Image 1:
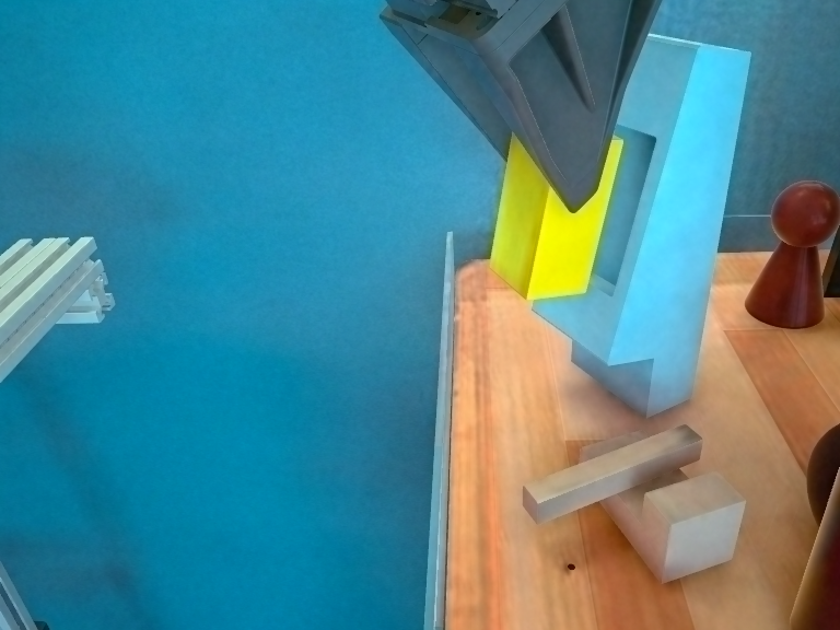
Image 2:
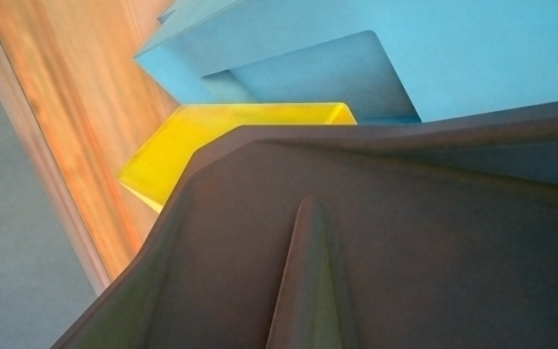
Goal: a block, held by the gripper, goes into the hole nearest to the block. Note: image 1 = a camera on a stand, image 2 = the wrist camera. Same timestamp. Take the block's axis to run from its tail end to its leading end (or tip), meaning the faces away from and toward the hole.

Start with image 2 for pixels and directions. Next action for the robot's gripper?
Tilt the block's tail end 5° right, pivoting on its leading end. Turn it 2° counterclockwise, as seen from its tail end. Then guide it straight in.
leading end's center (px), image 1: [581, 206]
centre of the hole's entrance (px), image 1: [605, 208]
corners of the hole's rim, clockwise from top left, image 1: [598, 117], [657, 137], [612, 297], [562, 266]
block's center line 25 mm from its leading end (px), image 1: [526, 210]
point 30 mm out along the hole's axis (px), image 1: [544, 209]
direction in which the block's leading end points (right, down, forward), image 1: [0.90, -0.11, 0.41]
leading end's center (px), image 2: [274, 145]
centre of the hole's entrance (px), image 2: [296, 107]
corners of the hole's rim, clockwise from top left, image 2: [196, 78], [373, 28], [436, 149], [260, 144]
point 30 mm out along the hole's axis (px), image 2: [233, 204]
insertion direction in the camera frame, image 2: [0.49, -0.80, 0.33]
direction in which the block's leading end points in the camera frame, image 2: [0.56, -0.76, 0.33]
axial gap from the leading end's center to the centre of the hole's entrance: 12.4 mm
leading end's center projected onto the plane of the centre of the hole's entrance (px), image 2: [298, 107]
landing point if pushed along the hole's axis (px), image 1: [606, 206]
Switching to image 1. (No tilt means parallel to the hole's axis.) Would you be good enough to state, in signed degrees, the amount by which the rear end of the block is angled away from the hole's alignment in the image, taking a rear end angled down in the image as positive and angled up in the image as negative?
+2°
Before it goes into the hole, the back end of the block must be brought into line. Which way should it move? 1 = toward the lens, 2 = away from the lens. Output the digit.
1
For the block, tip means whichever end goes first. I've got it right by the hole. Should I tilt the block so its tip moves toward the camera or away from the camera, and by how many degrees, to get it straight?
Tip away from the camera, 4°
